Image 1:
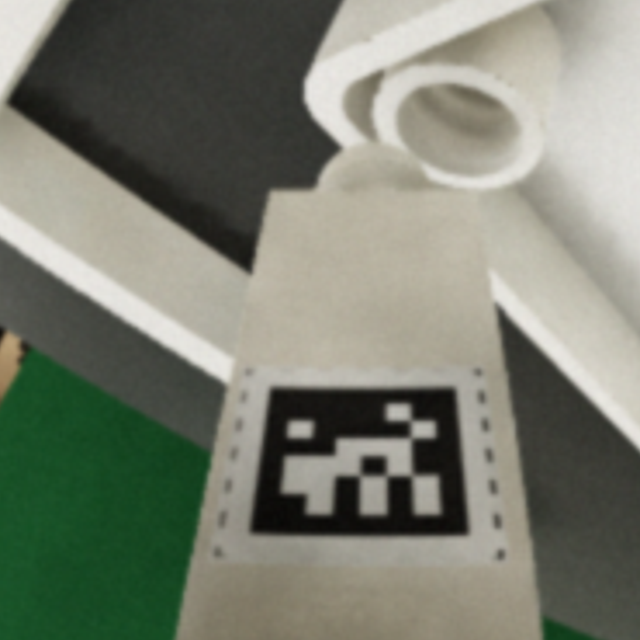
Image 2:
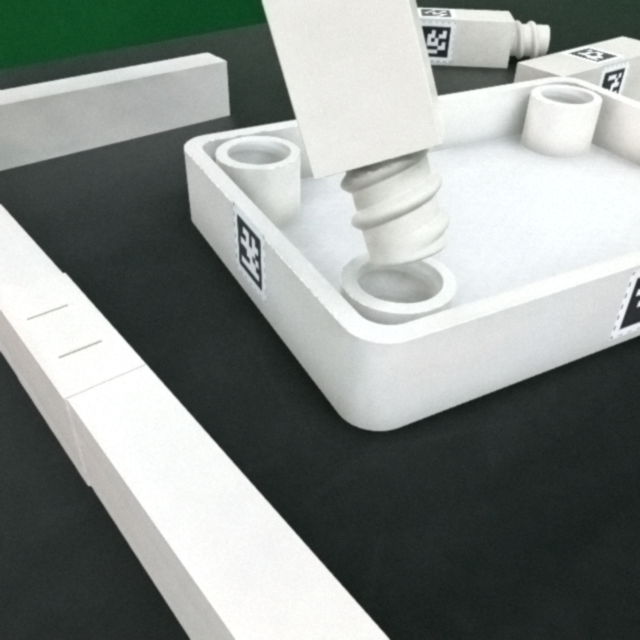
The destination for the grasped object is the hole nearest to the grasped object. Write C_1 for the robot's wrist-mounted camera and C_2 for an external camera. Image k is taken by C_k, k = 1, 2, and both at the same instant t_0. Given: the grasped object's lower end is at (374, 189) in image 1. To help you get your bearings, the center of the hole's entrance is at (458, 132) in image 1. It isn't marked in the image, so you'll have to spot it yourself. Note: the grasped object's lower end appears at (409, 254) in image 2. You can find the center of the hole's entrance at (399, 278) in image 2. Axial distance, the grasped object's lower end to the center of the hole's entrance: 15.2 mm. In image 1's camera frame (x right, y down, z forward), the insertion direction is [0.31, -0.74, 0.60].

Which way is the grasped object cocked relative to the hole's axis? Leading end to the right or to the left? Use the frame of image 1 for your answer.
Left
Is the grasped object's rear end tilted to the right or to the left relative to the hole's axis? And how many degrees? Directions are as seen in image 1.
10° right
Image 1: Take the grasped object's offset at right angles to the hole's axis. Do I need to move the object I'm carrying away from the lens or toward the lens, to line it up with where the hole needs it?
I need to move it toward the lens.
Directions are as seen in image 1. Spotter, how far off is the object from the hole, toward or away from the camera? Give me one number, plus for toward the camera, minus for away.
-4.6 mm
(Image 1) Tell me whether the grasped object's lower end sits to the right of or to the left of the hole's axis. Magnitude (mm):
11.2 mm left
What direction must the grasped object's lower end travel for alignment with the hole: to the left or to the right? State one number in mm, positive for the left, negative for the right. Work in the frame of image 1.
-11.2
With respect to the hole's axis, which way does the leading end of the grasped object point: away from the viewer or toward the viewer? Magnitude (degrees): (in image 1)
24° away
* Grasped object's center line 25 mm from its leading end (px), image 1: (373, 271)
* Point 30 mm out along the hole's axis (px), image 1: (419, 262)
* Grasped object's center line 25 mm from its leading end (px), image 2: (384, 158)
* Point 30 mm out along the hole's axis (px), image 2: (410, 180)
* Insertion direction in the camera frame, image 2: [-0.02, 0.80, 0.60]
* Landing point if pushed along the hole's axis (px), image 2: (404, 303)
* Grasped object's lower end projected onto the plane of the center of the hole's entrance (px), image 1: (396, 129)
